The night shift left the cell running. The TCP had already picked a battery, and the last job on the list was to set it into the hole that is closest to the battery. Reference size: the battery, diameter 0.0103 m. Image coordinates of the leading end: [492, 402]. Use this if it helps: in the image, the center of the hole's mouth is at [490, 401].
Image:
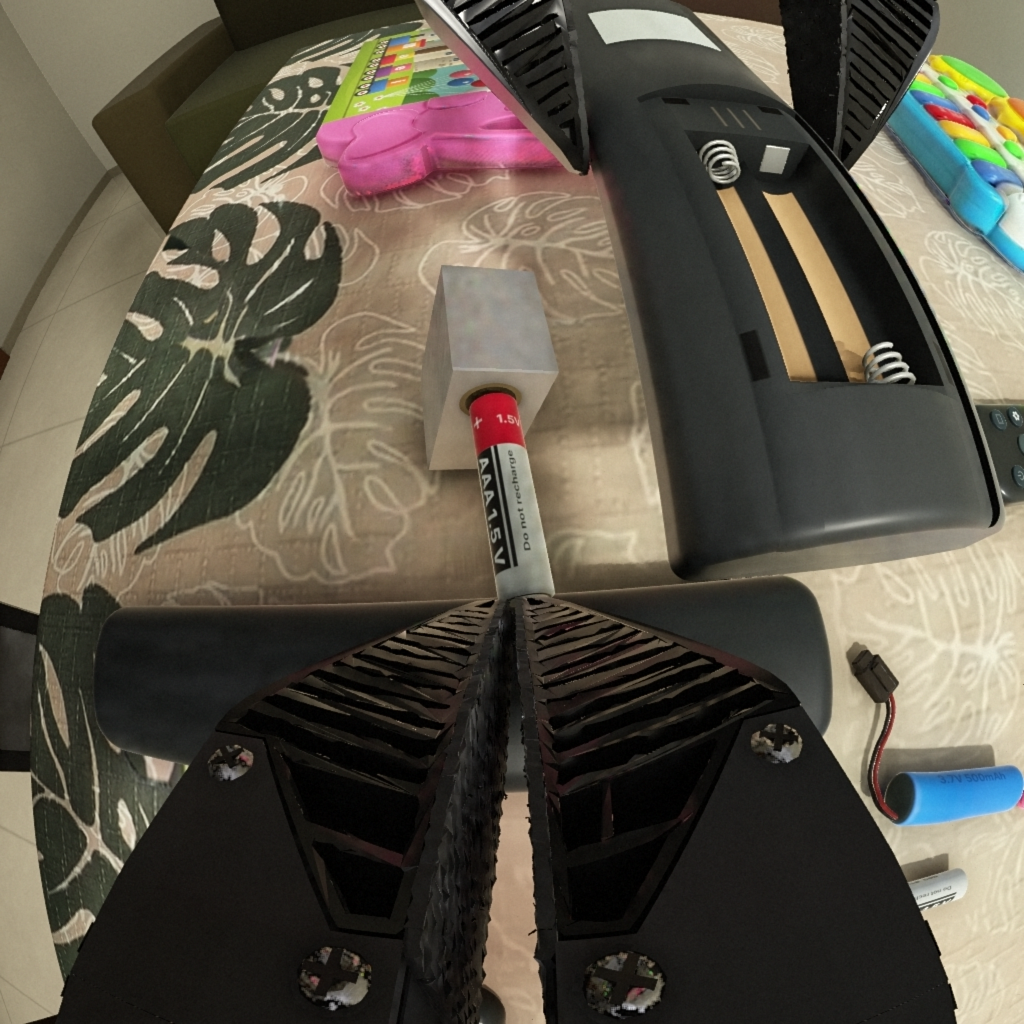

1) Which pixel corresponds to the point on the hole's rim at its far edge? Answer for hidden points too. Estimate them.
[492, 414]

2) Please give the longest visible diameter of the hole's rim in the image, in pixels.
51

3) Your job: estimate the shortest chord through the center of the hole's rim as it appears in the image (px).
28

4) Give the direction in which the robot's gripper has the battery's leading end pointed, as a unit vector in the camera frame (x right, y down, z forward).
[-0.16, -0.90, 0.41]

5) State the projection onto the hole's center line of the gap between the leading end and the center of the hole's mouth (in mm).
2

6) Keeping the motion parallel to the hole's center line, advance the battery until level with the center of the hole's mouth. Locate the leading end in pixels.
[491, 395]

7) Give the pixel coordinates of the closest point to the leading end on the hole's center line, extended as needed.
[491, 408]

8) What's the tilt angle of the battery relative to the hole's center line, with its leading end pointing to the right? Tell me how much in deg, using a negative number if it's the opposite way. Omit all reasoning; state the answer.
-1

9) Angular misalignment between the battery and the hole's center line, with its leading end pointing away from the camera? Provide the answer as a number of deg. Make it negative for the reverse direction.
4

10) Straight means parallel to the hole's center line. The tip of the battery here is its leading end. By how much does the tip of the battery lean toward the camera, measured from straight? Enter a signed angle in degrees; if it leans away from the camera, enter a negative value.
-4°

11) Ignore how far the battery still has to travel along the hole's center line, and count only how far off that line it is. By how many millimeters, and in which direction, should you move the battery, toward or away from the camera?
2 mm away from the camera

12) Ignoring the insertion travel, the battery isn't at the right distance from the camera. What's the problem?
It's too close to the camera.

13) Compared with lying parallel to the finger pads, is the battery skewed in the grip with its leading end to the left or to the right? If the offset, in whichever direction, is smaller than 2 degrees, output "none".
Left

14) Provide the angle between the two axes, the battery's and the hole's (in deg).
4
